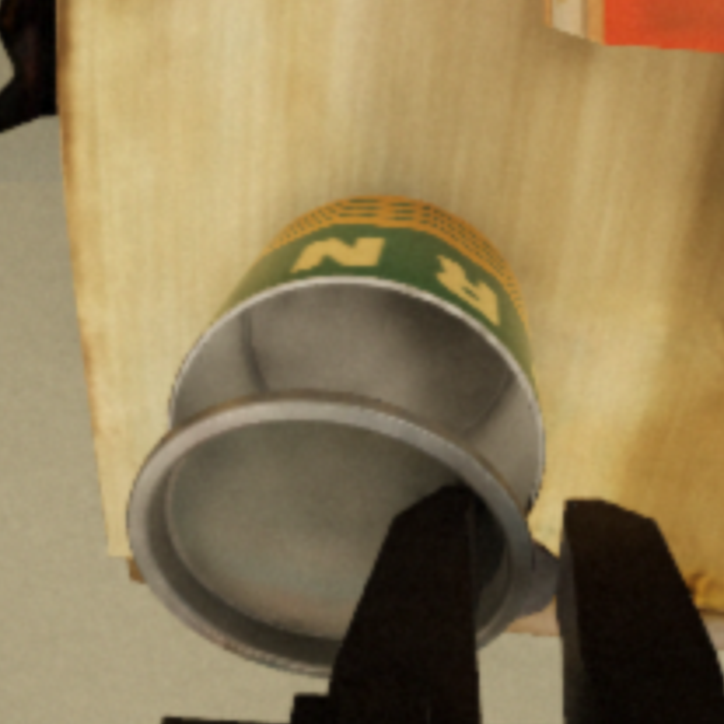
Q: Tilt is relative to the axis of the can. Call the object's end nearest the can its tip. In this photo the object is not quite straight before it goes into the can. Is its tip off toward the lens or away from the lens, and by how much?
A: Toward the lens, 8°

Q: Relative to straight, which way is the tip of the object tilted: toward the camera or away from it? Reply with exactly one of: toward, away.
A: toward

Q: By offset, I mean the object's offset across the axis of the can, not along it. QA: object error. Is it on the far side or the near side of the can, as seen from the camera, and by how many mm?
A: Far side, 10.5 mm

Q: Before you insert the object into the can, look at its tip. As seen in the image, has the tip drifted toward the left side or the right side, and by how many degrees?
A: The left side, 2 degrees

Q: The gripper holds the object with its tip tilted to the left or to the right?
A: The tip is tilted to the left.

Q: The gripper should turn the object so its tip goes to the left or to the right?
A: So the tip goes to the right.
